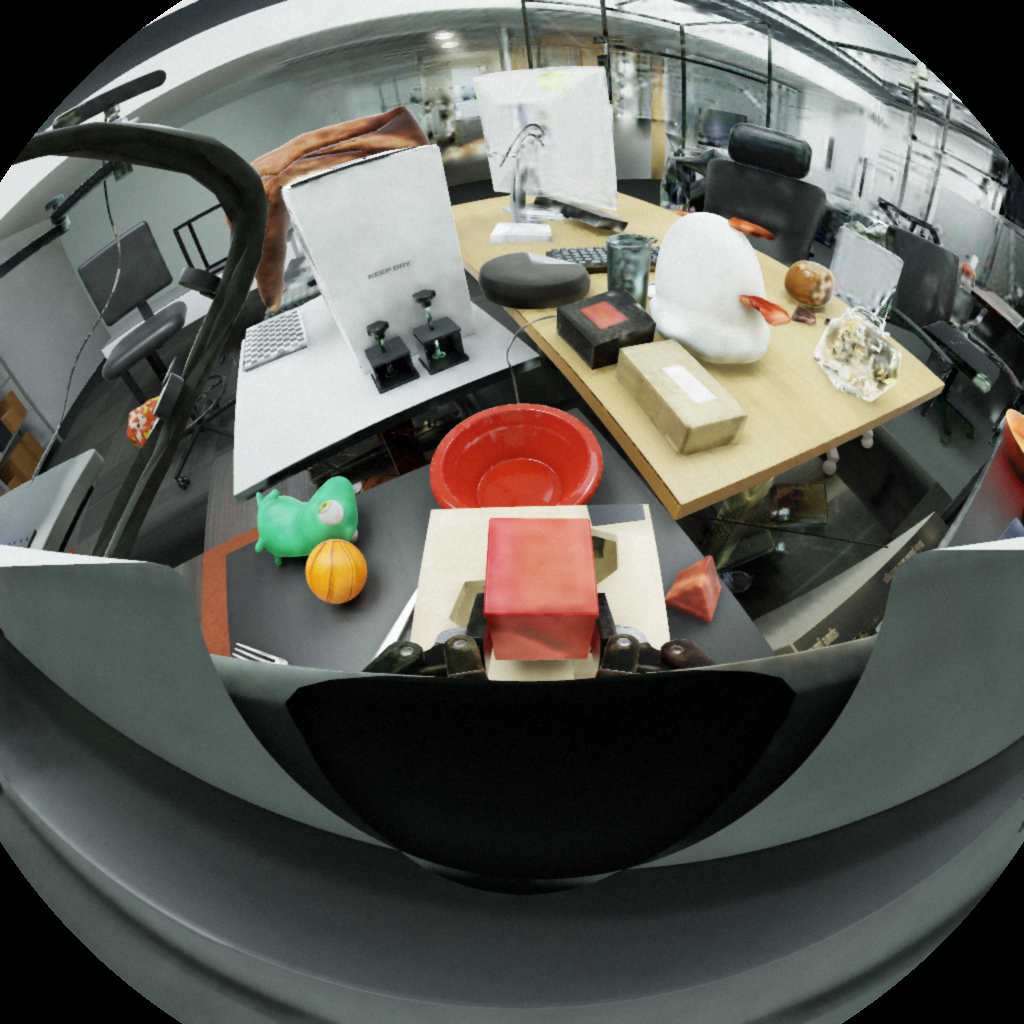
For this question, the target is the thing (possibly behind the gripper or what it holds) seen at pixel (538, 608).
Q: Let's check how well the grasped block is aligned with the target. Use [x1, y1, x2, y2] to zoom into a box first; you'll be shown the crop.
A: [360, 430, 840, 910]
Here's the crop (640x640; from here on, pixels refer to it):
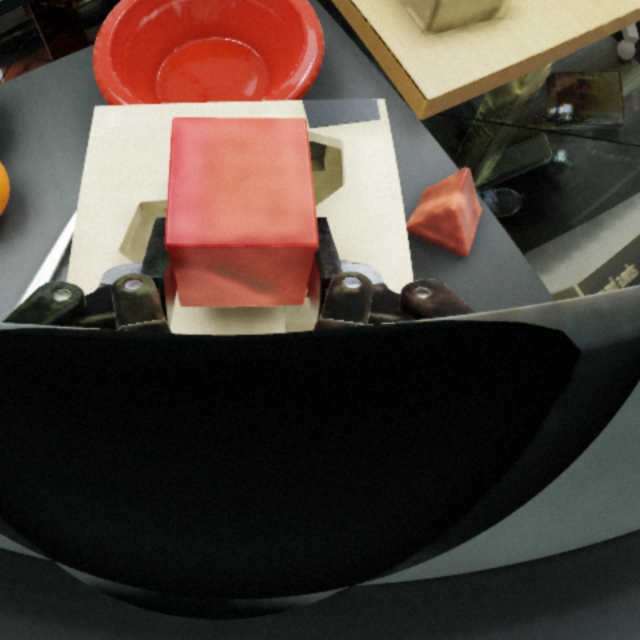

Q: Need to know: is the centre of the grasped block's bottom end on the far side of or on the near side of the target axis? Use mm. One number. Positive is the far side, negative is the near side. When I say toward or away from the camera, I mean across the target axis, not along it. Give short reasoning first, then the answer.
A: Leading end at [241, 249], target at [238, 237]
Gap along the axis ≈ 14.6 mm
Pushed straight on, it lands at [242, 262]
Its miss has a component of 25.2 px to the near side
Scale that way ≈ 2.25 px/mm
Offset = 25.2 / 2.25 = 11.2 mm
Answer: -11.2

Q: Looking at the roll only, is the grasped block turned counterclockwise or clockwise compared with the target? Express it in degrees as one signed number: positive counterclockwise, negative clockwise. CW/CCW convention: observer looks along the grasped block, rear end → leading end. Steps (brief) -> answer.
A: Across its leading end, its midline runs from [181, 250] to [300, 246]
Matched to the target, that would run from [181, 249] to [300, 247]
So it's rolled about 1° counterclockwise
Answer: 1
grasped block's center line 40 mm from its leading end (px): [236, 199]
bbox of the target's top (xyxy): [50, 96, 426, 399]
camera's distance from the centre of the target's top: 23.3 cm
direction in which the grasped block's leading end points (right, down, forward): [0.09, 0.61, 0.79]
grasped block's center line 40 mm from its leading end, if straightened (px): [236, 202]
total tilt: 1°
